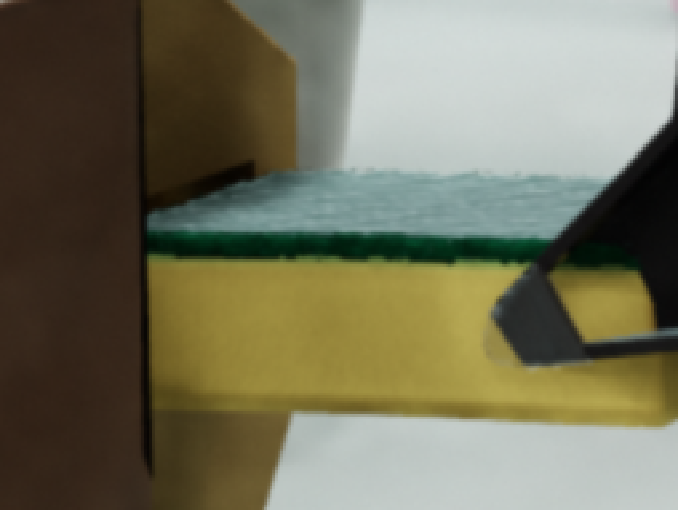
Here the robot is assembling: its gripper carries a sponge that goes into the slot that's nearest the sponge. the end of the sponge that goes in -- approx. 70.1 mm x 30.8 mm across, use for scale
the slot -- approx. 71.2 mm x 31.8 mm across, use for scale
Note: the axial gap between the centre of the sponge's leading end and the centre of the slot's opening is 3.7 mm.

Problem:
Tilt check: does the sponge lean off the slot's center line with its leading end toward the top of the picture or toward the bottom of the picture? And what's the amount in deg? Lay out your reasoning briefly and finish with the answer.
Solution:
Leading end at x=189, y=281
50 mm back along its center line: x=453, y=289
If it were straight, that would be at x=452, y=309
The difference has a component of 19.9 px toward the top of the picture
At about 5.97 px/mm, that's 19.9 / 5.97 = 3.3 mm
Its tail end leans asin(3.3 / 50) = 4° that way, so its leading end points toward the bottom of the picture
So: 4 degrees down
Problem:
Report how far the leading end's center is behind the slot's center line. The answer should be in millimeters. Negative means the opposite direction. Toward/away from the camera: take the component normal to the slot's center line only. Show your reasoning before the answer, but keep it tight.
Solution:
Leading end at x=189, y=281, slot at x=159, y=283
Gap along the axis ≈ 3.7 mm
Pushed straight in, it lands at x=169, y=279
Its miss has a component of 10.4 px away from the viewer
Scale that way ≈ 2.72 px/mm
Offset = 10.4 / 2.72 = 3.8 mm
So: +3.8
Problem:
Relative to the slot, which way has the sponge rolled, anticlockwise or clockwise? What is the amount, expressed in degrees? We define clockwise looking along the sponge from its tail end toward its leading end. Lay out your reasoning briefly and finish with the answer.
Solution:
Across its leading end, its midline runs from x=184, y=194 to x=194, y=368
Matched to the slot, that would run from x=183, y=195 to x=194, y=368
So it's rolled about 1° clockwise
So: 1 degree clockwise
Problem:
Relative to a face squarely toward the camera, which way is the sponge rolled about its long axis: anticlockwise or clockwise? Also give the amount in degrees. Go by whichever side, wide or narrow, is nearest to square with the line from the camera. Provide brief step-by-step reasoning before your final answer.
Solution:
Across its leading end, its midline runs from x=184, y=194 to x=194, y=368
Square to the camera, that would run from x=191, y=193 to x=186, y=370
So it's rolled about 10° anticlockwise
So: 10 degrees anticlockwise
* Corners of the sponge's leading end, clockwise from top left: x=89, y=227, x=273, y=164, x=283, y=333, x=99, y=406
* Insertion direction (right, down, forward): [-0.88, -0.07, 0.47]
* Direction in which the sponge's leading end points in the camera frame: [-0.89, 0.00, 0.46]
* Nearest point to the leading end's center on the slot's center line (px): x=178, y=285
